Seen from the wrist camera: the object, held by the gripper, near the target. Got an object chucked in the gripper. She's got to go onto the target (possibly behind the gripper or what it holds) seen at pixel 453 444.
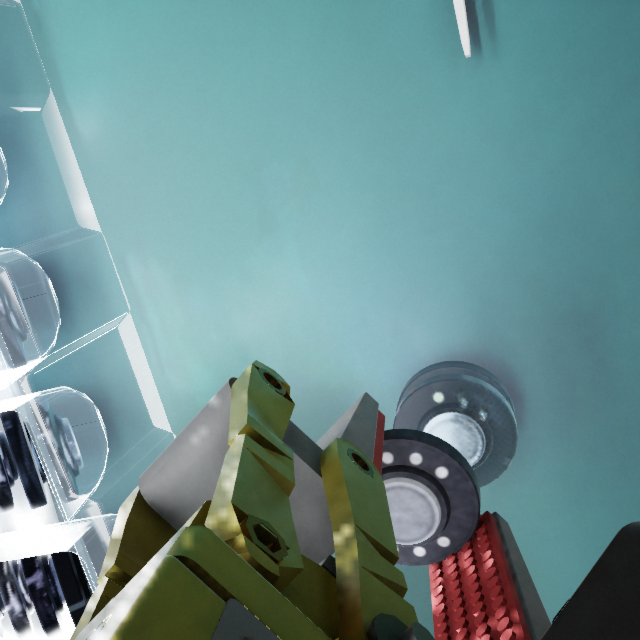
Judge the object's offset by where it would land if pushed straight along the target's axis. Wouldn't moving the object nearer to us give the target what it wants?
Yes

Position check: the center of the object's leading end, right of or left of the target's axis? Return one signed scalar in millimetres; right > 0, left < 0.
-10

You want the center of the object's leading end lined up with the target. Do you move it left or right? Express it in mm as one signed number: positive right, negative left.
+10

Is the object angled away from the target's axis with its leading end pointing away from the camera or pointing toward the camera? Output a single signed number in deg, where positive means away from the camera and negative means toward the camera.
-1.7
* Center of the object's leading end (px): (407, 492)
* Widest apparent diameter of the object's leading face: 146 px
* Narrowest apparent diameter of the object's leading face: 123 px
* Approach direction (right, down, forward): [0.22, -0.28, 0.93]
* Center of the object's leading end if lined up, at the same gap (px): (447, 497)
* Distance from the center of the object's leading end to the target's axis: 10 mm
